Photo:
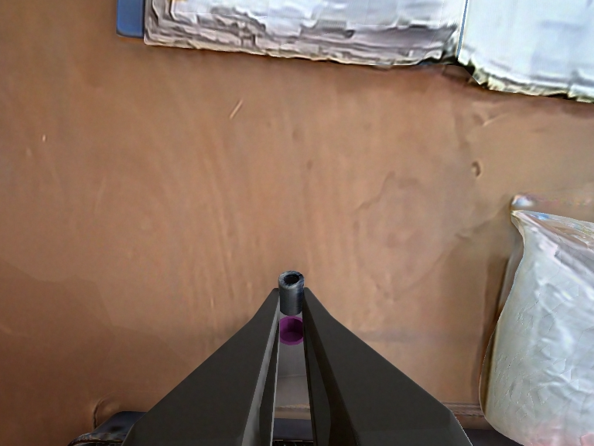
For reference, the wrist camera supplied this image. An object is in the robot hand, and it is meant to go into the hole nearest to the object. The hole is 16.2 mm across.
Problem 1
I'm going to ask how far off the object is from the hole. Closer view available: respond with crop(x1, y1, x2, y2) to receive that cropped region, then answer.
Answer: crop(220, 230, 360, 370)
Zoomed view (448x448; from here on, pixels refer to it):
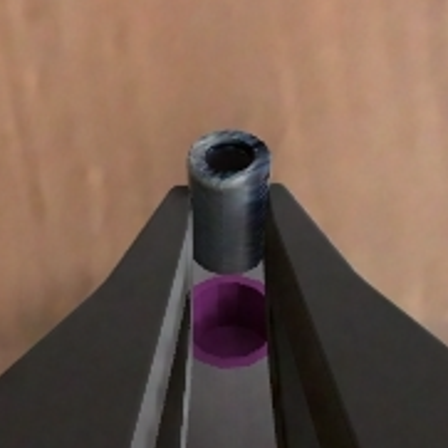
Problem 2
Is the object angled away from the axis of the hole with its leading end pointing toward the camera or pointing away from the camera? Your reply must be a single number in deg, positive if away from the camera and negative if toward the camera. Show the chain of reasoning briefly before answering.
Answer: Leading end at (228, 245)
10 mm back along its center line: (229, 198)
If it were straight, that would be at (228, 195)
The difference has a component of 2.6 px toward the camera
At about 4.35 px/mm, that's 2.6 / 4.35 = 0.6 mm
Its back end leans asin(0.6 / 10) = 3° that way, so its leading end points away from the camera
Final answer: 3
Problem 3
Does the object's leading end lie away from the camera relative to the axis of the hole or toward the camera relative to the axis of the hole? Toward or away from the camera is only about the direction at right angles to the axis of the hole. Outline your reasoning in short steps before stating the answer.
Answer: Leading end at (228, 245), hole at (230, 318)
Gap along the axis ≈ 20.4 mm
Pushed straight in, it lands at (228, 336)
Its miss has a component of 18.4 px toward the camera
Scale that way ≈ 4.84 px/mm
Offset = 18.4 / 4.84 = 3.8 mm
Final answer: toward
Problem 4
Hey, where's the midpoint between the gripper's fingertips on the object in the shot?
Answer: (228, 215)
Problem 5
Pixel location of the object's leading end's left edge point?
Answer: (188, 245)
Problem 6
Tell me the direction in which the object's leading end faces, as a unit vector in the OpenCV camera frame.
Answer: [-0.02, 0.90, 0.44]
